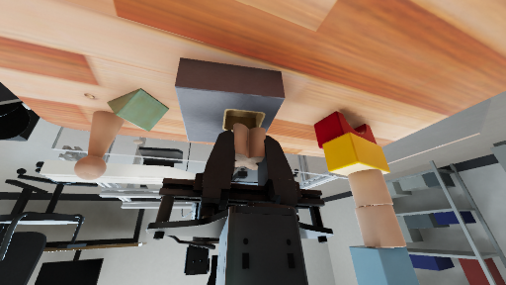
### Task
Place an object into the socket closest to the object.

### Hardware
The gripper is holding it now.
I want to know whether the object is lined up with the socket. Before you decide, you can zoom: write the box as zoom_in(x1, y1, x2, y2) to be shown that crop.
zoom_in(190, 70, 290, 170)
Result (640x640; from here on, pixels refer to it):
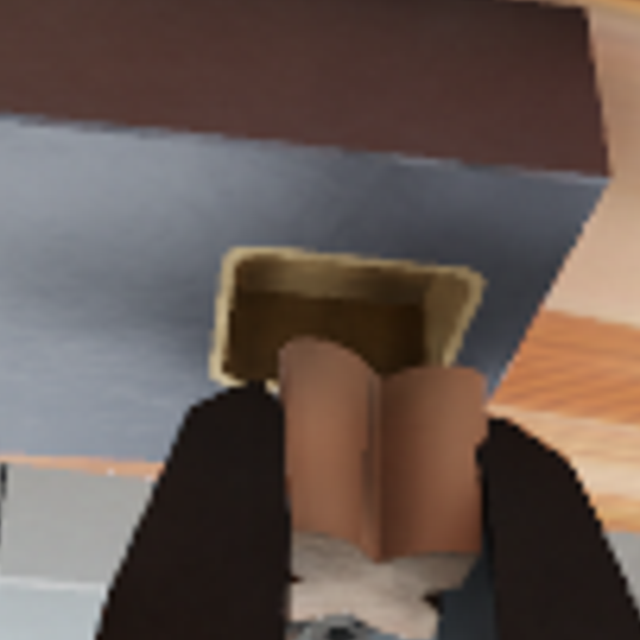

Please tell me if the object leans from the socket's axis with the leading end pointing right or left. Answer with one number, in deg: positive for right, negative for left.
2

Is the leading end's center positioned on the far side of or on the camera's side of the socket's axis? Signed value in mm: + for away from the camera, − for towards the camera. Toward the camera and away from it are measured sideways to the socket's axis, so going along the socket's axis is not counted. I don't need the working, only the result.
5.3

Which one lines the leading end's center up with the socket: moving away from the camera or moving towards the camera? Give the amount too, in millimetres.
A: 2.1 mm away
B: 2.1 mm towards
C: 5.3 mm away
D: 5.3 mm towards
D

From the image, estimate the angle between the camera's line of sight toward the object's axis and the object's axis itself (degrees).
57°

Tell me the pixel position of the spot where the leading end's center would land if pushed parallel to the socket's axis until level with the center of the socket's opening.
(364, 354)

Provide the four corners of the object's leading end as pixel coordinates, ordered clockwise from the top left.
(287, 333), (495, 368), (431, 473), (249, 447)

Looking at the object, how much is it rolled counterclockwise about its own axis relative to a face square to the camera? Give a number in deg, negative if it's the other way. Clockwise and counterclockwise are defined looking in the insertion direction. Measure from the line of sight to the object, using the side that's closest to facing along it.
-14

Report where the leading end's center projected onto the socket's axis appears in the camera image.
(343, 389)

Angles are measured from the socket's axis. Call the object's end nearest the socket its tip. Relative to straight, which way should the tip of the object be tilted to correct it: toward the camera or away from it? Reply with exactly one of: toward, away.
toward

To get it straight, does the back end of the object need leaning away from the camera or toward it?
Away from the camera

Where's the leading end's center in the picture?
(366, 410)

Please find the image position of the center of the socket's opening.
(342, 332)

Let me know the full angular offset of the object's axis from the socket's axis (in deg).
5°
